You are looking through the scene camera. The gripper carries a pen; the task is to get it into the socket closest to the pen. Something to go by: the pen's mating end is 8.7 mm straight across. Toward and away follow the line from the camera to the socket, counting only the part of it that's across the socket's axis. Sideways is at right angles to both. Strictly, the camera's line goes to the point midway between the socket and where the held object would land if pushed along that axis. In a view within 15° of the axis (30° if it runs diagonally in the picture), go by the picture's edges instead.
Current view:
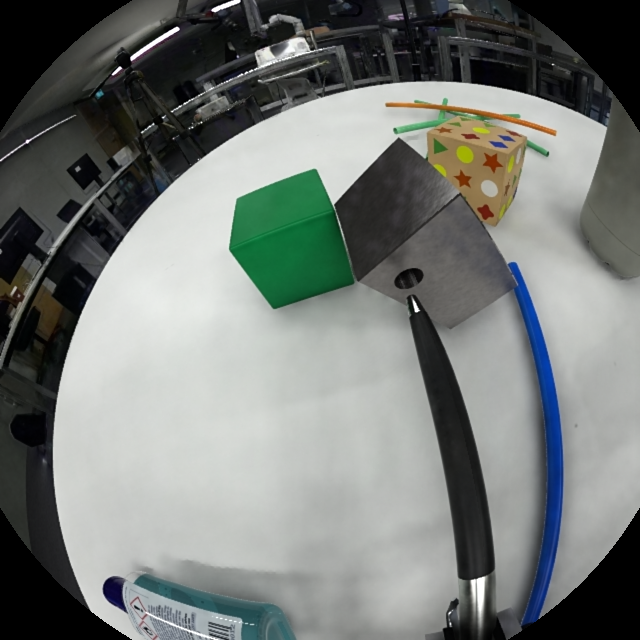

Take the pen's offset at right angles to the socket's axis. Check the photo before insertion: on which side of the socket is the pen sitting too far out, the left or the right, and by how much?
The left, 1.7 mm

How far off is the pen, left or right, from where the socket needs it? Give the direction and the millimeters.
1.7 mm left

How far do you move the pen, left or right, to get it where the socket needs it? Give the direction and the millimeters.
1.7 mm right
